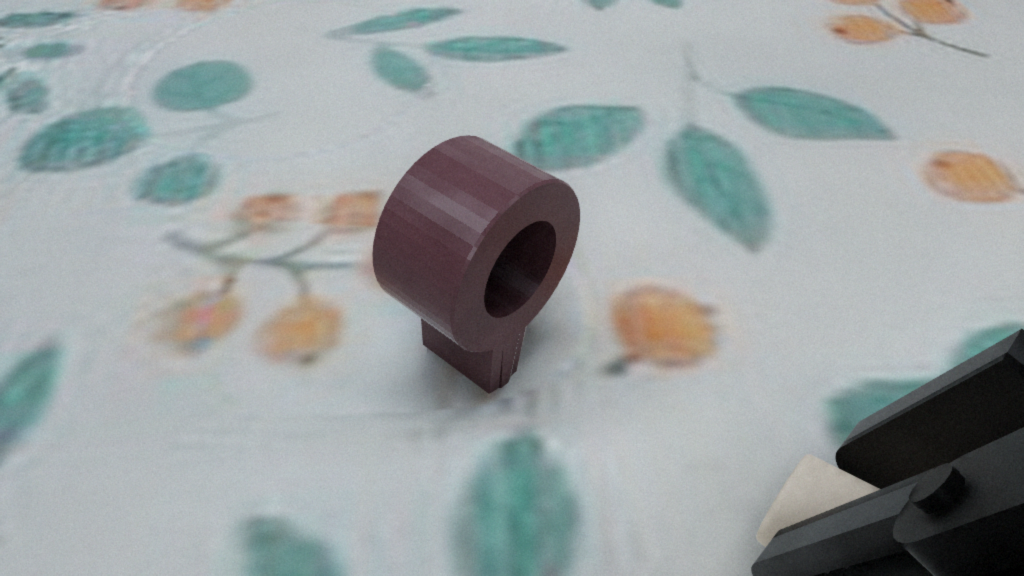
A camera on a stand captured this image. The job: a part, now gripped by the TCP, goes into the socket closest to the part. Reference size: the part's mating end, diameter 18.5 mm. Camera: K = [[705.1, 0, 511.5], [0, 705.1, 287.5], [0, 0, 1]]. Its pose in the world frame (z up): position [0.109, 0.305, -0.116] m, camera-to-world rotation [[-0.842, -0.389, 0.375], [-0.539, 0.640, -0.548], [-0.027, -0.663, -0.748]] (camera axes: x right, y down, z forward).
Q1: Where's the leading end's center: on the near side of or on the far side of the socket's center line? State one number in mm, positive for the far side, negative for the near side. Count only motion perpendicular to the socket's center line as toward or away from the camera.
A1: +10.9
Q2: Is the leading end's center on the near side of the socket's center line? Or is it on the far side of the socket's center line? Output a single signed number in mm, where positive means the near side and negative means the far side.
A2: -10.9
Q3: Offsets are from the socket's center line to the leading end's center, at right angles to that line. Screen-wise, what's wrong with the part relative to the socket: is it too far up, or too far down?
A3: It's too far down on the screen.
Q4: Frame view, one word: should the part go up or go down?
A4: up
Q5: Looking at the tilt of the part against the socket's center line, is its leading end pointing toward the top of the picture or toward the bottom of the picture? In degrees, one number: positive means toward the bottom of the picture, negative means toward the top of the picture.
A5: +1
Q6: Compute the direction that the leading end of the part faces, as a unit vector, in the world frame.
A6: [0.99, -0.15, -0.05]
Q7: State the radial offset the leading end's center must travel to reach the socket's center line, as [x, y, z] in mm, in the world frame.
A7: [-0.2, -1.0, 13.5]
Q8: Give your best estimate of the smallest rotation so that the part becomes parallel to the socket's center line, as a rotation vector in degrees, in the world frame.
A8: [0, -3, 0]
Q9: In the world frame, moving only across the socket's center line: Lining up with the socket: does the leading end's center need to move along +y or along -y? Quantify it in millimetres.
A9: -y, 1.0 mm
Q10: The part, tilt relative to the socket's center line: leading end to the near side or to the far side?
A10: far side
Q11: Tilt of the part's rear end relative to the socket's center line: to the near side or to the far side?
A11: near side
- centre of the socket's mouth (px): (521, 270)
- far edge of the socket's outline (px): (540, 284)
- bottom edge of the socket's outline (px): (491, 316)
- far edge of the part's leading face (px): (784, 496)
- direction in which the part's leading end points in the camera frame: [-0.75, -0.45, 0.49]
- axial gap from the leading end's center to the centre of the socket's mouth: 54.6 mm
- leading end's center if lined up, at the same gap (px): (808, 448)
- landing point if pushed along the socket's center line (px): (519, 321)
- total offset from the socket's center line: 13.6 mm
